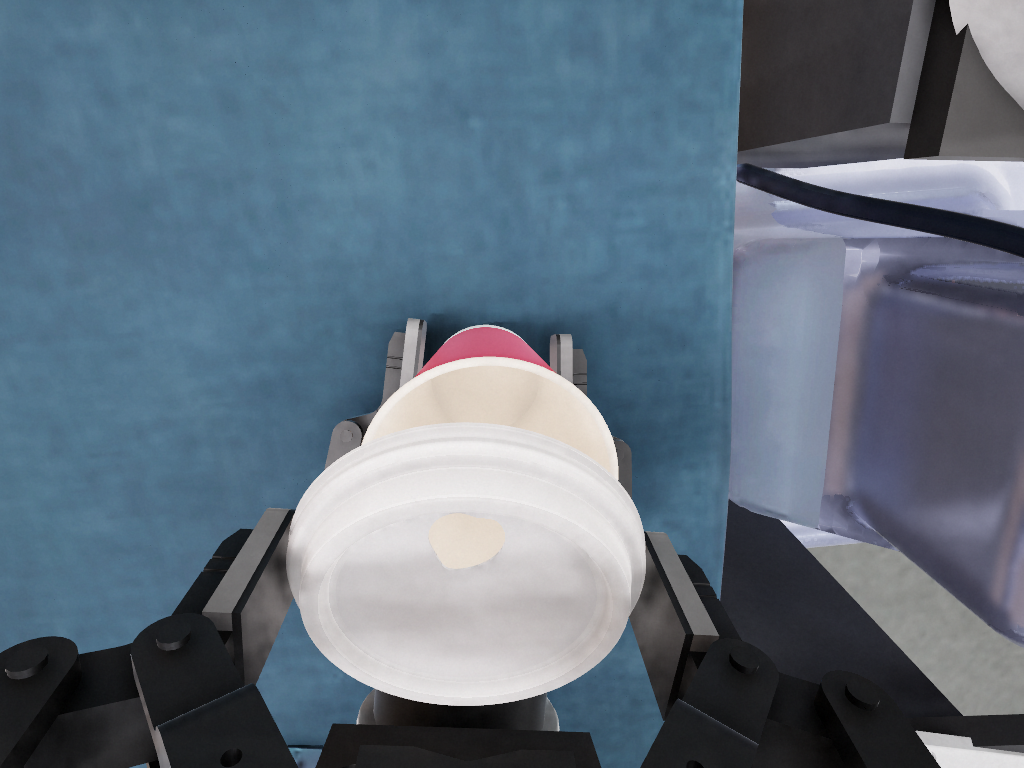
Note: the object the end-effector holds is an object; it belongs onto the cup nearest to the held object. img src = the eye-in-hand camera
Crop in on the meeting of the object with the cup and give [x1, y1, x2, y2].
[190, 178, 780, 768]
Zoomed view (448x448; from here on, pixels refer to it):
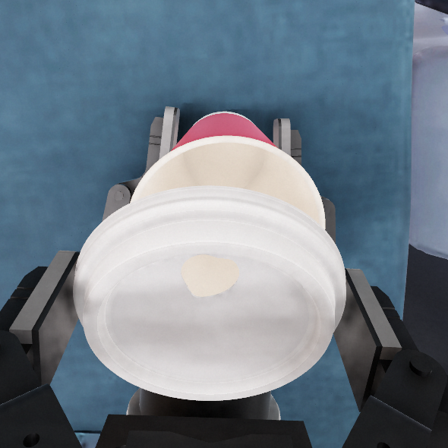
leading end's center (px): [212, 292]
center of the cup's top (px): [227, 233]
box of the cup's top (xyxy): [126, 136, 326, 317]
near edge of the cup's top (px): [227, 135]
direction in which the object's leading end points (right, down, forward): [-0.03, -0.54, 0.84]
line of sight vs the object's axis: 50 deg
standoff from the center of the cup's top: 39.0 mm
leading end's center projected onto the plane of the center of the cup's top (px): [214, 233]
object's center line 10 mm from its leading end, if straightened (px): [211, 313]
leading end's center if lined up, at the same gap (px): [228, 291]
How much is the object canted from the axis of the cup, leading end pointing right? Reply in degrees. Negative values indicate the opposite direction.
1
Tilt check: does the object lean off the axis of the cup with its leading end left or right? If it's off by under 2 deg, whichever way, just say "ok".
ok
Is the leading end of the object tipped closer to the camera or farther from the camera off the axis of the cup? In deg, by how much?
15 deg closer
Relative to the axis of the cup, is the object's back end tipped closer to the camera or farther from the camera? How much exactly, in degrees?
15 deg farther
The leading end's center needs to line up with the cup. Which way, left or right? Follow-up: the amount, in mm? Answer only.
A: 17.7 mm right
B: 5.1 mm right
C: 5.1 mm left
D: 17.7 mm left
B
